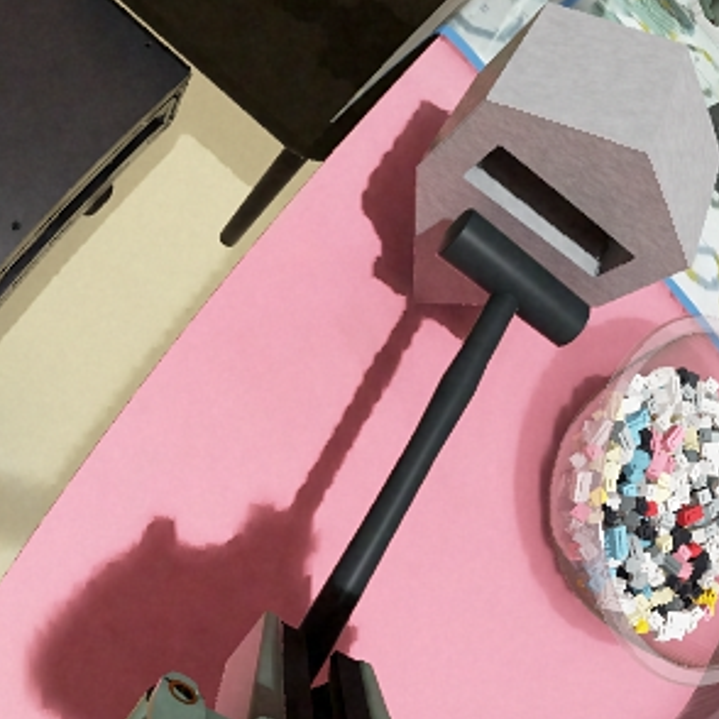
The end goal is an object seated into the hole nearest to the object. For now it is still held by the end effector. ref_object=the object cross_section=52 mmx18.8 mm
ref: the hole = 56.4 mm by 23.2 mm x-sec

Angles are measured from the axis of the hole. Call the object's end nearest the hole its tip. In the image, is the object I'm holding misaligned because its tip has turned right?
Yes

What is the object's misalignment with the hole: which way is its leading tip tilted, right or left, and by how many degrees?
Right, 2 degrees

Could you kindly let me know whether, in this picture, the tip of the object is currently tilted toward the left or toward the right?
The tip is tilted toward the right.

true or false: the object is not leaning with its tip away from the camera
true

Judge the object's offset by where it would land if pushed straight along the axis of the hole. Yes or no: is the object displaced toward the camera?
No
